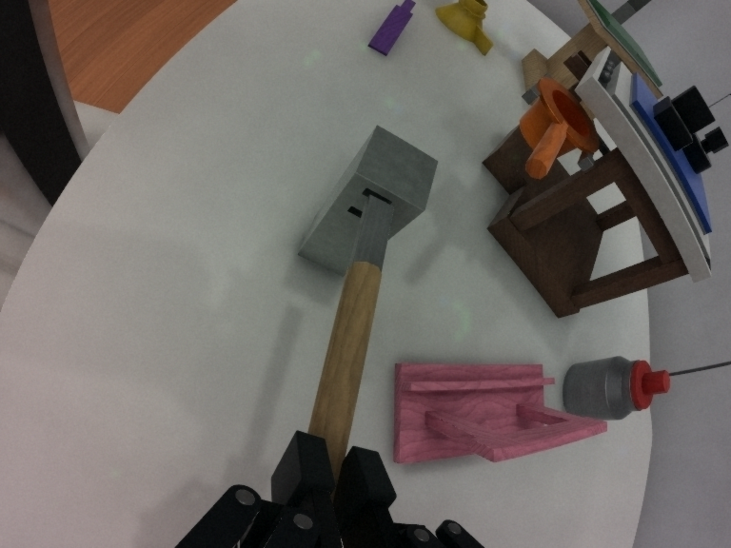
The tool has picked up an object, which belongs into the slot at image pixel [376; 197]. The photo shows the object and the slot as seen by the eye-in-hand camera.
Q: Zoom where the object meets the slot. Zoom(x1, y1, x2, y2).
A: zoom(280, 140, 450, 310)
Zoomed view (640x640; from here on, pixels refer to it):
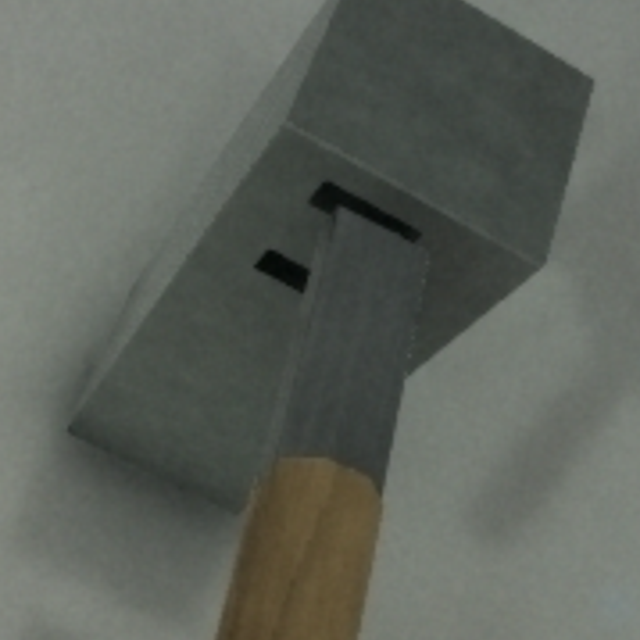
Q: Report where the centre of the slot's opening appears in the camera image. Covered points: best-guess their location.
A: [364, 217]
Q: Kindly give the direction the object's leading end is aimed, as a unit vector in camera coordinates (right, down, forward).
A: [0.19, -0.85, 0.49]
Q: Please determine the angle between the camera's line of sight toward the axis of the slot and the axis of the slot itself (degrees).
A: 53.2
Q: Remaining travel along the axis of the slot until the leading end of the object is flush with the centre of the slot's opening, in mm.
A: 6.9 mm
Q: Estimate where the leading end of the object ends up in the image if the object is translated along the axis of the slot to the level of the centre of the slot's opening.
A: [396, 182]
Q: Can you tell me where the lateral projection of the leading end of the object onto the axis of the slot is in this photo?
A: [345, 270]
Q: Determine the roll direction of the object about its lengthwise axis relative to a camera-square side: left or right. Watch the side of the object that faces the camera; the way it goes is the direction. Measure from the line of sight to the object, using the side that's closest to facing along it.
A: Right
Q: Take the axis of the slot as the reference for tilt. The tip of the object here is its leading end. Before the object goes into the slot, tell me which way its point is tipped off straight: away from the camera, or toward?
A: Away
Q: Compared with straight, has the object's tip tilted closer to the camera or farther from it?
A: Farther from the camera.
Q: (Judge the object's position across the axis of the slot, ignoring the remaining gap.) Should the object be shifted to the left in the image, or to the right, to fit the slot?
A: It should be shifted to the left.
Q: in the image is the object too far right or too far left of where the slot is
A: too far right
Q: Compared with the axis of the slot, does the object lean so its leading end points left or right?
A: Left
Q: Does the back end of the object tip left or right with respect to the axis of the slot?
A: Right
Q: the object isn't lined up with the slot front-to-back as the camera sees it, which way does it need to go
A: back, away from the camera
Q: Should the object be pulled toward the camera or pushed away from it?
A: pushed
